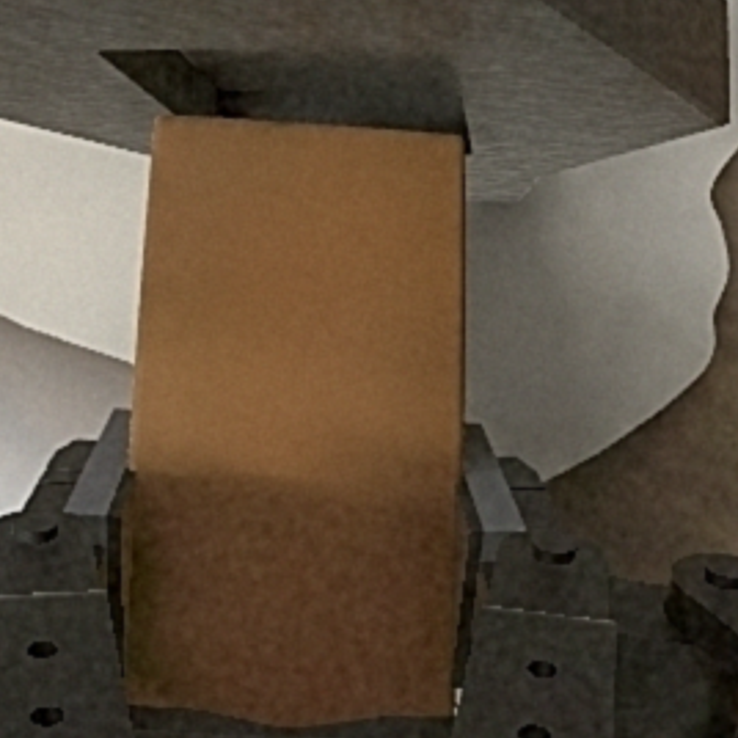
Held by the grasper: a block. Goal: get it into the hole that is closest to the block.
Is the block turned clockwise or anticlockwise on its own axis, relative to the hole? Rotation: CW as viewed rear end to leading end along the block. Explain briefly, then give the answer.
Across its leading end, its midline runs from (173, 176) to (439, 194)
Matched to the hole, that would run from (178, 184) to (440, 185)
So it's rolled about 11° clockwise
=> Clockwise
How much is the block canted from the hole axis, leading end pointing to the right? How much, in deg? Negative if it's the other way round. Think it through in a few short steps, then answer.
Leading end at (306, 184)
50 mm back along its center line: (283, 510)
If it were straight, that would be at (282, 507)
The difference has a component of 0.9 px to the right
At about 6.69 px/mm, that's 0.9 / 6.69 = 0.1 mm
Its rear end leans asin(0.1 / 50) = 0° that way
=> 0
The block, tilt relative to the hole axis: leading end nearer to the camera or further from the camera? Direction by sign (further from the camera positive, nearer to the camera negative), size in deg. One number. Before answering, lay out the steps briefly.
If it were straight, the block would be seen about 80° from end-on
It's seen about 71° from end-on
Its rear end leans 80 - 71 = 9° nearer to the camera, so its leading end points further from the camera
=> 9
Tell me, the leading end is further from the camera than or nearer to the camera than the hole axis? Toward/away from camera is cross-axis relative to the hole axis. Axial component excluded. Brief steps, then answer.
Leading end at (306, 184), hole at (310, 108)
Gap along the axis ≈ 7.9 mm
Pushed straight in, it lands at (310, 134)
Its miss has a component of 26.2 px further from the camera
Scale that way ≈ 1.55 px/mm
Offset = 26.2 / 1.55 = 16.9 mm
=> Further
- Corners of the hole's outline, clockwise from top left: (93, 50), (453, 53), (473, 155), (214, 147)
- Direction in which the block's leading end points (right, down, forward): [0.07, -0.97, 0.24]
